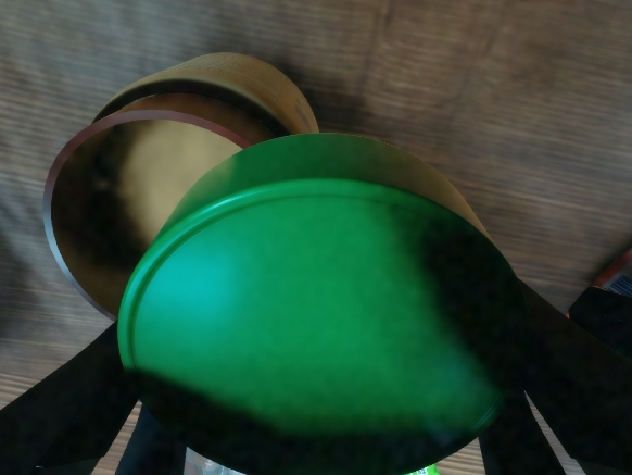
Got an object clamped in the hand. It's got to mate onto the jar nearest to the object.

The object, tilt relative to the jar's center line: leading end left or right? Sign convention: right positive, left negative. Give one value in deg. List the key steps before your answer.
Leading end at (319, 300)
20 mm back along its center line: (318, 370)
If it were straight, that would be at (320, 371)
The difference has a component of 1.7 px left
At about 5.96 px/mm, that's 1.7 / 5.96 = 0.3 mm
Its tail end leans asin(0.3 / 20) = 1° that way, so its leading end points right
Final answer: +1
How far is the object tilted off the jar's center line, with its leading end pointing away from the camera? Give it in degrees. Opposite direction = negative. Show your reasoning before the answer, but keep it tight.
Leading end at (319, 300)
20 mm back along its center line: (318, 370)
If it were straight, that would be at (320, 371)
The difference has a component of 0.1 px farther from the camera
At about 4.57 px/mm, that's 0.1 / 4.57 = 0.0 mm
Its tail end leans asin(0.0 / 20) = 0° that way
Final answer: 0
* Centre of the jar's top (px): (177, 249)
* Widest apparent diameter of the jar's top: 277 px
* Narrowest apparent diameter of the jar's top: 223 px
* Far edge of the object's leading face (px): (277, 402)
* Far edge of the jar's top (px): (163, 343)
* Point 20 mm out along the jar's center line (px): (148, 301)
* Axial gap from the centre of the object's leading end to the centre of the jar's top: 12.6 mm
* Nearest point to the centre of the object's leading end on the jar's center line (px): (160, 279)
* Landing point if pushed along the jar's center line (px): (318, 268)
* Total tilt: 1 deg
